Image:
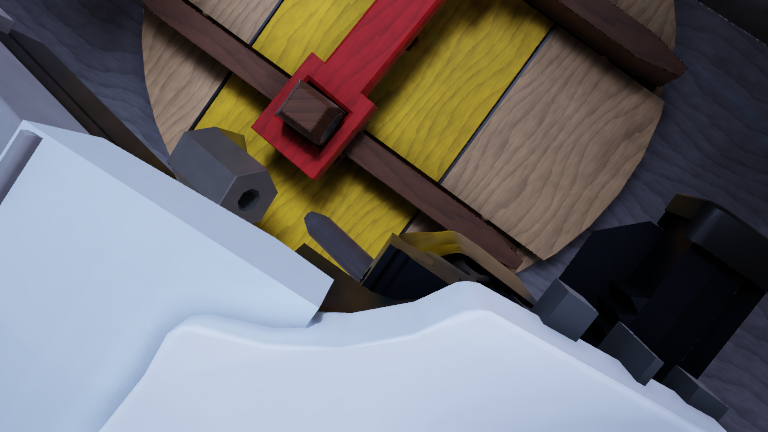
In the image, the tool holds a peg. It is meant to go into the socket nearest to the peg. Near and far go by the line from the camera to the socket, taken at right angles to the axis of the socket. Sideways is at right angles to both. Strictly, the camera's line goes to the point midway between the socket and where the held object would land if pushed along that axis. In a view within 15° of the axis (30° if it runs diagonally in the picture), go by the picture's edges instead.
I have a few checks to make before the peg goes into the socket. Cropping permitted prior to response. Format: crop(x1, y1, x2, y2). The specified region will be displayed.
crop(200, 130, 400, 330)
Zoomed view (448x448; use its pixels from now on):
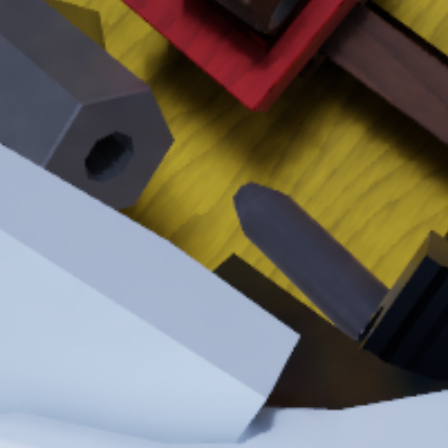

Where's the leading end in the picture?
(245, 194)

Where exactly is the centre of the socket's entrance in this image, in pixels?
(109, 157)

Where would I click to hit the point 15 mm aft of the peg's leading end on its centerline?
(310, 257)

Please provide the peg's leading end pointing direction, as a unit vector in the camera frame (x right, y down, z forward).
[-0.60, -0.52, 0.61]

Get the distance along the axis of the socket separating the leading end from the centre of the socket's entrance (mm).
24.9

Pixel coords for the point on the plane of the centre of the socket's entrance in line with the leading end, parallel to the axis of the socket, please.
(135, 102)

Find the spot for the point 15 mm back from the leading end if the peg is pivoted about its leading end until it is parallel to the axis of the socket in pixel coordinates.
(319, 256)

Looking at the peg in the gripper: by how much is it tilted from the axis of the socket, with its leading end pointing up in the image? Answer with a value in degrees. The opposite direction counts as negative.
3

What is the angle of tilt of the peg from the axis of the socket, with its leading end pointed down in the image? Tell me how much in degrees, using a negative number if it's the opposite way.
-3

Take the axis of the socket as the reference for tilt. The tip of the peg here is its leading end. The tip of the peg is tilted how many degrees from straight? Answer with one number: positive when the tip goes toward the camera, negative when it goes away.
-5°

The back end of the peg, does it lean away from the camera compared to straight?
No
